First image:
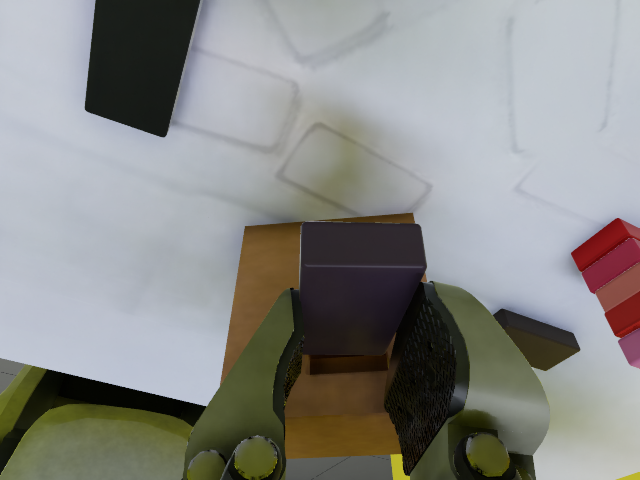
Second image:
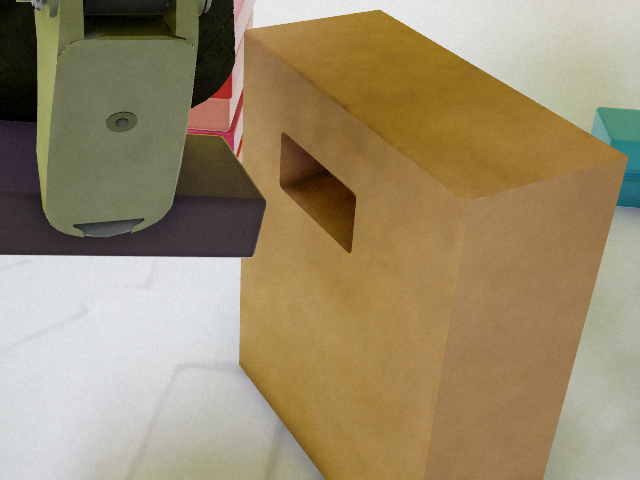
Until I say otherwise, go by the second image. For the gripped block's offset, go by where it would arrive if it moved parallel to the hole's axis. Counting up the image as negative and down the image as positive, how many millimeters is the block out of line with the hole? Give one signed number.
-2.8 mm

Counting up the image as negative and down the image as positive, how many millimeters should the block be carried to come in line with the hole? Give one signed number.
+2.8 mm

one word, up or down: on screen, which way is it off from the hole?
up

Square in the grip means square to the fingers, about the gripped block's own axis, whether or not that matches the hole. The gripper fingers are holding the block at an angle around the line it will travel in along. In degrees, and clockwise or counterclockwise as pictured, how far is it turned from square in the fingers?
2.0 degrees, counterclockwise

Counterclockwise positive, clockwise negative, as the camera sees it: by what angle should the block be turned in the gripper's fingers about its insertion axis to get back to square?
-2.0°

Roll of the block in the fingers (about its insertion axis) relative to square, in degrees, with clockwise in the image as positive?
-2.0°

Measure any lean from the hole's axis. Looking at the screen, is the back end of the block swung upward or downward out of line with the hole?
upward

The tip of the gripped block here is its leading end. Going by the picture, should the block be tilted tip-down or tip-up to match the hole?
tip-up

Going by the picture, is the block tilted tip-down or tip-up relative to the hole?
tip-down

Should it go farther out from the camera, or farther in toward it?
Farther out from the camera, 2.8 mm.

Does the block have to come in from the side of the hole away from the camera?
No

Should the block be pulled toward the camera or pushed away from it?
pushed
